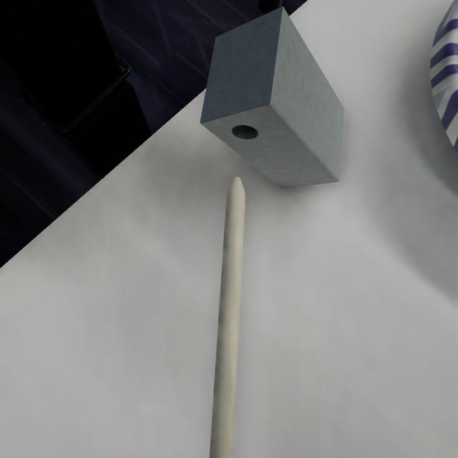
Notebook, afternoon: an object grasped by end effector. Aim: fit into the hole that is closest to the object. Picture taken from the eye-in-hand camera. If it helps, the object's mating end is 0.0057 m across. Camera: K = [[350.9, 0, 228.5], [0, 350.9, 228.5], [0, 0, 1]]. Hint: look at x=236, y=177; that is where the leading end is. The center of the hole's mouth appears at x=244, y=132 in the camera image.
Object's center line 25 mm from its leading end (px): x=232, y=260
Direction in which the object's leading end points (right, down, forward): [0.06, -0.97, 0.24]
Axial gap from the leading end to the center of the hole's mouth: 16.4 mm
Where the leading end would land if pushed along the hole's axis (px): x=244, y=129
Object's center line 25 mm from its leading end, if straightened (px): x=224, y=259
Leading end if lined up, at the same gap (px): x=237, y=180
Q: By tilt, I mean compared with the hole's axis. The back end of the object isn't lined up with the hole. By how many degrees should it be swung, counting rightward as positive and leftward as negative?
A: -5°
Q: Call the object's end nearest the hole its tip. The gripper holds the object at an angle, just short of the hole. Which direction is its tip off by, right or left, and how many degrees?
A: Left, 5 degrees
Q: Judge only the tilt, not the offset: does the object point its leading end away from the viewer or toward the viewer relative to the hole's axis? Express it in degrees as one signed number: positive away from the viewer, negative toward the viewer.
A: 0
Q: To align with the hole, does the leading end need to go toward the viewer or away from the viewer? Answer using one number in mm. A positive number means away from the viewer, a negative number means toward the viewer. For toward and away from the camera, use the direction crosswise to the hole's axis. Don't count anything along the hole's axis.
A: 1.9
